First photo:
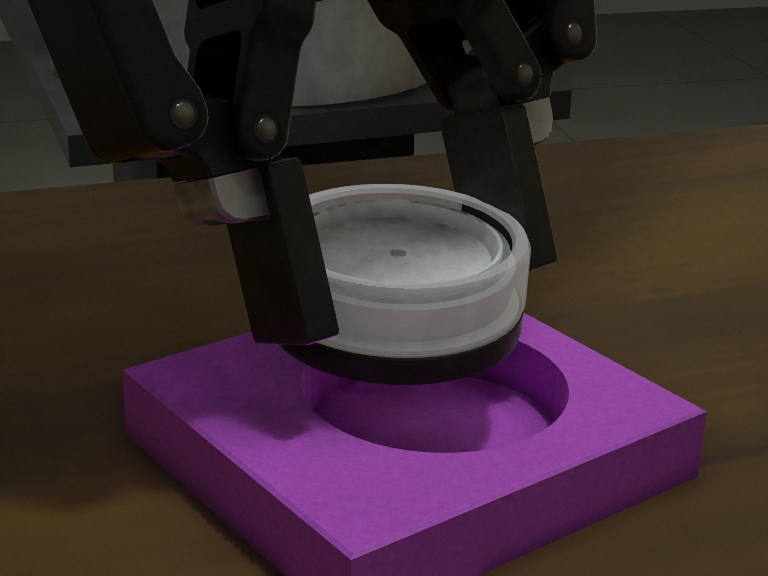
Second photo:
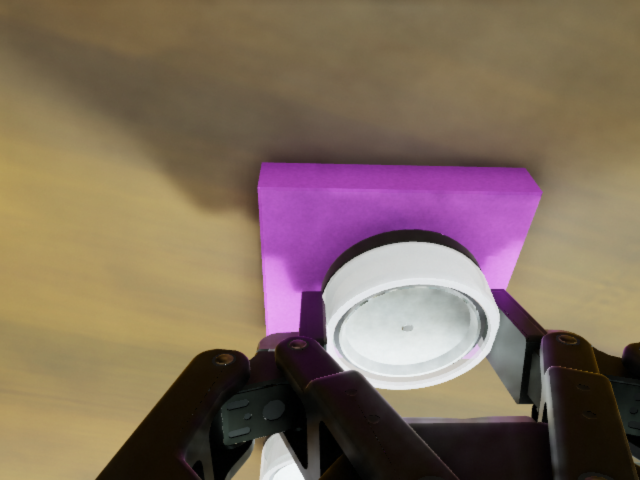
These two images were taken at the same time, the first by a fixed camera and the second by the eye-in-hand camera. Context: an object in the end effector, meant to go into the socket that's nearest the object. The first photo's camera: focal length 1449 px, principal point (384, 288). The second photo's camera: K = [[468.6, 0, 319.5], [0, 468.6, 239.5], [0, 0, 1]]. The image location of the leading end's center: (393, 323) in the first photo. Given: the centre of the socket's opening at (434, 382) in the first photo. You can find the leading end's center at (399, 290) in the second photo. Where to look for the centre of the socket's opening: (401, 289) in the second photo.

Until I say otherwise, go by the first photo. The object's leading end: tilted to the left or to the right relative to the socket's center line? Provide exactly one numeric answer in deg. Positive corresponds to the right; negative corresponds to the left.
-1
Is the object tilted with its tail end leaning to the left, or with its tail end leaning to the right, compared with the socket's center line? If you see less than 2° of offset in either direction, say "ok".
ok
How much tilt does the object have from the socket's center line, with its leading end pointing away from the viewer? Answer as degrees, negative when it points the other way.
1
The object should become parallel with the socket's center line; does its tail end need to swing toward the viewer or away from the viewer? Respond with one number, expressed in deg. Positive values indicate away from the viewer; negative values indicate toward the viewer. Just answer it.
1
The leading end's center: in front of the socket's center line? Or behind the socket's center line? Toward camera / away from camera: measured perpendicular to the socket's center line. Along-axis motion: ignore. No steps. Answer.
Behind
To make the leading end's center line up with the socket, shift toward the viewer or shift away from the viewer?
Toward
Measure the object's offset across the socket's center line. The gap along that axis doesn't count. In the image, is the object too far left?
Yes
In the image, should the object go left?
No
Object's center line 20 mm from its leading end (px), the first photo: (398, 244)
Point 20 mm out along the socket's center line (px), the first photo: (438, 303)
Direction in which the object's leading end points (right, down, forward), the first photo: [-0.04, 0.90, 0.44]
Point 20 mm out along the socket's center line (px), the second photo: (409, 327)
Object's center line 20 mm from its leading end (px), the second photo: (408, 333)
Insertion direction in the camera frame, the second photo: [-0.01, -0.62, 0.79]
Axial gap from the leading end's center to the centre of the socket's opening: 11.5 mm
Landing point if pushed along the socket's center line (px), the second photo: (395, 269)
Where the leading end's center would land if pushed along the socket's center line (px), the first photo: (392, 368)
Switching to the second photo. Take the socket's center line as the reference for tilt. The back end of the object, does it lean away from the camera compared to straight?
Yes
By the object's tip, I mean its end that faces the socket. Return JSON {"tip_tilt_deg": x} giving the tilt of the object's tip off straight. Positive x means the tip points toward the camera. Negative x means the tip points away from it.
{"tip_tilt_deg": 2}
